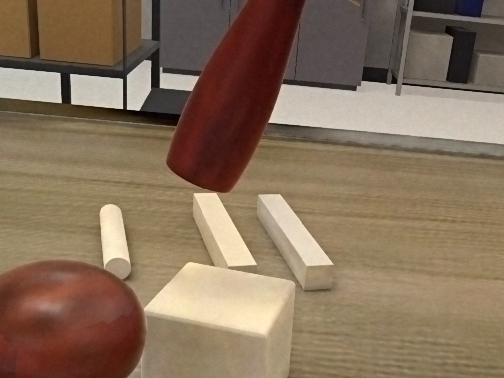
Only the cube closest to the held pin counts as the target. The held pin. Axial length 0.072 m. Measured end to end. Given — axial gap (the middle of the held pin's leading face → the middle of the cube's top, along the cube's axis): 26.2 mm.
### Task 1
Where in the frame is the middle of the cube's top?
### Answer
(223, 293)

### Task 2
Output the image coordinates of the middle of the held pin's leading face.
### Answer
(198, 177)

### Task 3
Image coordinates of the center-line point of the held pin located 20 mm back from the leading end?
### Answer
(233, 100)

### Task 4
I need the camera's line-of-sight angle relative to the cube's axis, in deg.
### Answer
62

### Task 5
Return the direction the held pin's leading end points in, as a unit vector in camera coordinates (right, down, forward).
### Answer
[-0.45, 0.86, 0.26]

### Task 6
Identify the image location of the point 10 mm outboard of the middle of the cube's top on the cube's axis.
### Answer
(225, 255)

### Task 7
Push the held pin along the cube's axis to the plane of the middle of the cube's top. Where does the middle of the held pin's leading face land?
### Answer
(194, 276)

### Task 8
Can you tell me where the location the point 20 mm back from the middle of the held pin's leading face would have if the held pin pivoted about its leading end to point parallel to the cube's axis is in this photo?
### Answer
(201, 92)

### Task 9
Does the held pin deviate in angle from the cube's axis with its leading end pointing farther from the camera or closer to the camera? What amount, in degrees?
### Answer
3° closer

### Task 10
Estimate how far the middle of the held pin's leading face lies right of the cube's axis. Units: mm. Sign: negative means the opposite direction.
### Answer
-7

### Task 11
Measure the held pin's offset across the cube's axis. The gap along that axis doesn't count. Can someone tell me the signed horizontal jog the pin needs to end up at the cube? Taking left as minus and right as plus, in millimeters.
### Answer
+7 mm

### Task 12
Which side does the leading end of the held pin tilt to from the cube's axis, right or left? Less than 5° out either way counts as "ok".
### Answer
Left

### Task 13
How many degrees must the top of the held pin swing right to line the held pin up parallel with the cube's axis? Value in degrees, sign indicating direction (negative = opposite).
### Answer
-21

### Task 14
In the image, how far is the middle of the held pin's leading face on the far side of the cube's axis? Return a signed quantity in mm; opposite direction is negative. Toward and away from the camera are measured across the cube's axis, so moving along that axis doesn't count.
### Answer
+8

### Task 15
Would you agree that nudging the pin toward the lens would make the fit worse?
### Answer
No
